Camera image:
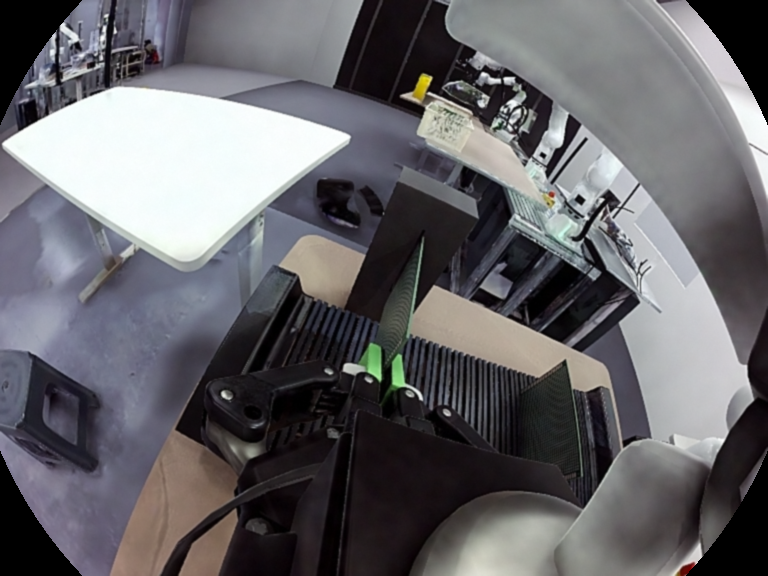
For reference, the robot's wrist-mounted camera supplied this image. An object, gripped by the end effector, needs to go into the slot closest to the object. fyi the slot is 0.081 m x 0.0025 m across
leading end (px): (403, 273)
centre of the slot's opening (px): (405, 263)
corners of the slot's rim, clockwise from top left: (422, 229), (425, 230), (391, 292), (388, 291)
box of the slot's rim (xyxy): [388, 229, 425, 292]
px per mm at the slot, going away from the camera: 0.9
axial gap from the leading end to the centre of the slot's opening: 11 mm
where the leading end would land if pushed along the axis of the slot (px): (405, 265)
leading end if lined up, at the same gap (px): (403, 271)

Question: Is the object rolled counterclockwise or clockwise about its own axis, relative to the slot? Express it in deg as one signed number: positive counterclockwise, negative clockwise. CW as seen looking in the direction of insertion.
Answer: -1

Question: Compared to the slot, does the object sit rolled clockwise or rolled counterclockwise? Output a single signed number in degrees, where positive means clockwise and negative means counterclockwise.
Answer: 1

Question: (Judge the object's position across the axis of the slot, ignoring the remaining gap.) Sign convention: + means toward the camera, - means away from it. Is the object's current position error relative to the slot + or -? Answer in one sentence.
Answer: The error is -.

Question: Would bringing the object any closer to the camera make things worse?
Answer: No

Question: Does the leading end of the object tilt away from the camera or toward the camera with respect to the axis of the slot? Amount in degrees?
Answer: away, 9 degrees

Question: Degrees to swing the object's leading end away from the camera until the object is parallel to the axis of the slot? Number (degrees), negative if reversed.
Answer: -9
